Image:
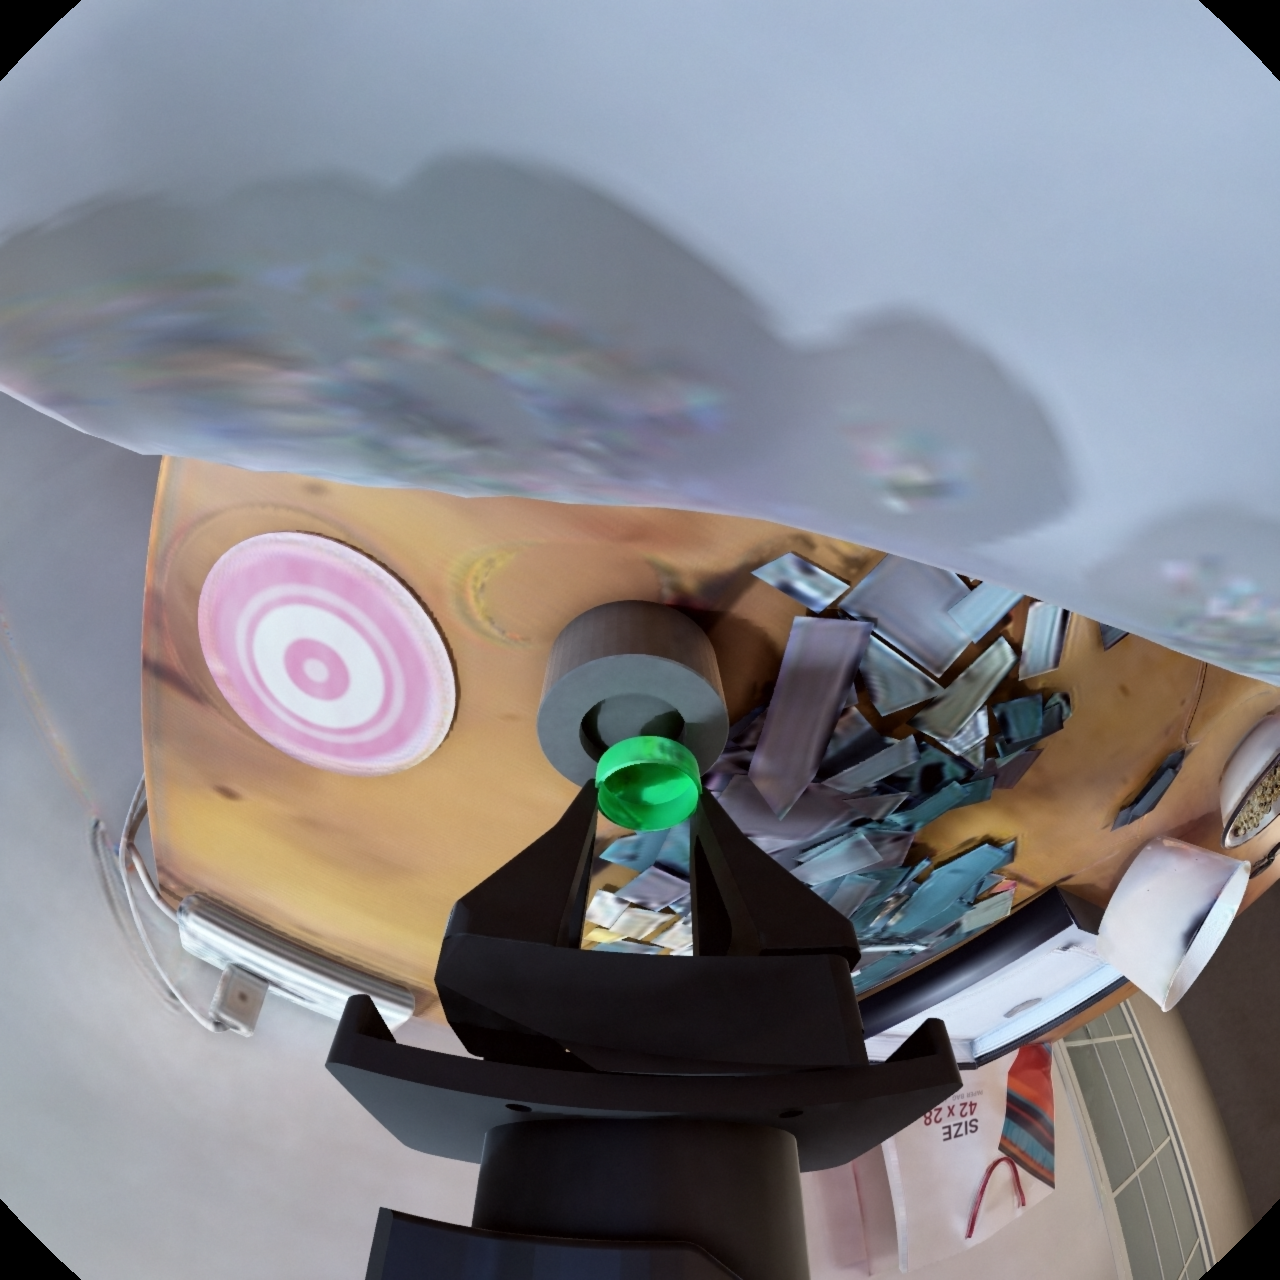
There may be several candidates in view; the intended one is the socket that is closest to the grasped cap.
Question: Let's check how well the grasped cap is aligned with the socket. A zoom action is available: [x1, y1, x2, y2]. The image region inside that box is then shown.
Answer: [530, 660, 770, 900]
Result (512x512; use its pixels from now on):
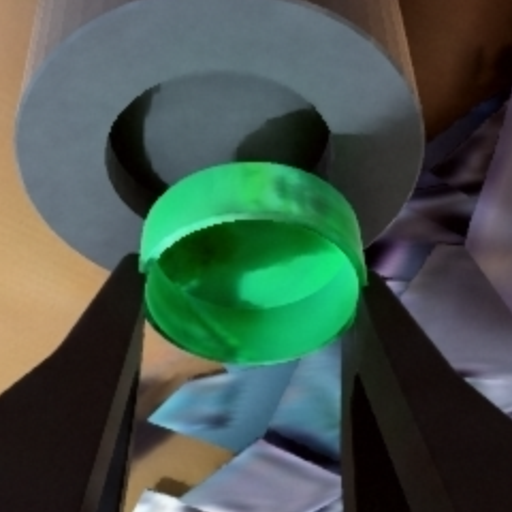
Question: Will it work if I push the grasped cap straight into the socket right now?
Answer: Not yet. Move the grasped cap 4.0 mm left and 8.0 mm to the near side. Then guide it straight in.
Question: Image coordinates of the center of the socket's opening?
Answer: (219, 160)
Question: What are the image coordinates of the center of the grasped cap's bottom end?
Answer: (251, 236)
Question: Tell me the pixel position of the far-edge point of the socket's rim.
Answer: (222, 240)
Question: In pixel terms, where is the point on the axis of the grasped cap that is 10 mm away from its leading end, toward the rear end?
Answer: (252, 290)
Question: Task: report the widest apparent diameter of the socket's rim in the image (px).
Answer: 229
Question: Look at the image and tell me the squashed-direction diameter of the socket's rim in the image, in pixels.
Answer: 169
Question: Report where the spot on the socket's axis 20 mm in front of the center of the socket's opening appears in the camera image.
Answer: (220, 267)
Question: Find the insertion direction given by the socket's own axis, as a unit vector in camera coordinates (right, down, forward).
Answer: [-0.02, -0.54, 0.84]
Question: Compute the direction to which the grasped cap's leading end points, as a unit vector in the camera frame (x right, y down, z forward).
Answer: [0.00, -0.53, 0.85]
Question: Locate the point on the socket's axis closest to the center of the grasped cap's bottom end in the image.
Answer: (220, 195)
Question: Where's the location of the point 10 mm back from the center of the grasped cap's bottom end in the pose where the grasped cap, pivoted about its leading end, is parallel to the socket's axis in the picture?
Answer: (253, 290)
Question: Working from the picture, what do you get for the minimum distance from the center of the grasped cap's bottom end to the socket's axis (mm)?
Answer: 8.9
